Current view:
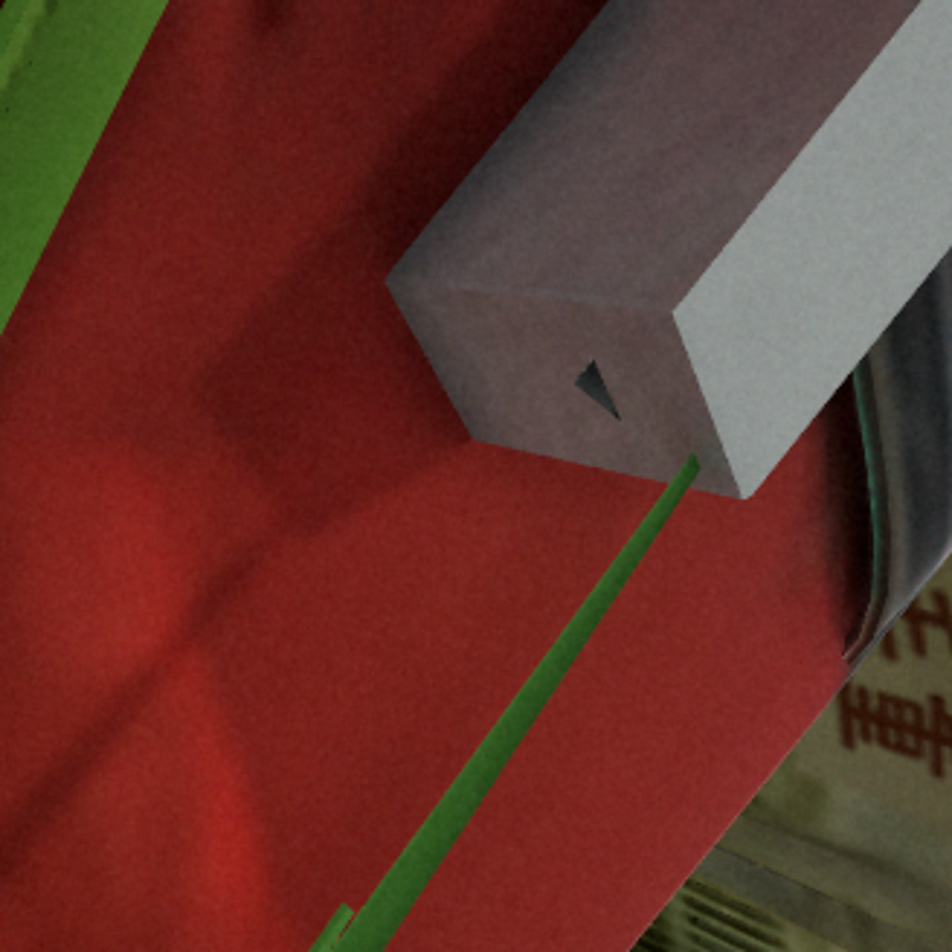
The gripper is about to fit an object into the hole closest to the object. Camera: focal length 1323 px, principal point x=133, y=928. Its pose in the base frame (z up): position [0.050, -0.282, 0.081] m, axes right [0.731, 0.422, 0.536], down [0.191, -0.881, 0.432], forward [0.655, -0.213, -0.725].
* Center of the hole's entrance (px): x=590, y=386
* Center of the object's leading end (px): x=694, y=459
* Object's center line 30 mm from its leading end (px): x=460, y=794
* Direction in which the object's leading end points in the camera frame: [0.58, -0.81, 0.06]
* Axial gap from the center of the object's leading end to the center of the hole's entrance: 0.5 mm

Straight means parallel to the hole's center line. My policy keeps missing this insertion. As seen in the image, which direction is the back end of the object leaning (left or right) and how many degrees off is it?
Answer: Right, 3 degrees

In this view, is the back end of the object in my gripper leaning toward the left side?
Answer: No

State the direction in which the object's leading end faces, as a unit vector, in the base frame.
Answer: [0.31, 0.95, -0.08]

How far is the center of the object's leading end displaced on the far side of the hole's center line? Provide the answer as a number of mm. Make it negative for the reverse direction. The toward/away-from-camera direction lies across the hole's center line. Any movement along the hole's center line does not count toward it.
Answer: -1.4

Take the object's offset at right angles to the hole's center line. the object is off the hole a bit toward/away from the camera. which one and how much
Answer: toward, 1.4 mm

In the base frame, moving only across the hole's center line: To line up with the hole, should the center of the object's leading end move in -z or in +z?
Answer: -z

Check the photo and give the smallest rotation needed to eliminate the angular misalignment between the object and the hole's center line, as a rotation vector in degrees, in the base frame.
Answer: [5, -1, 0]

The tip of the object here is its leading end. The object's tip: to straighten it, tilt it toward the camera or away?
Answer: Toward, by 3°.
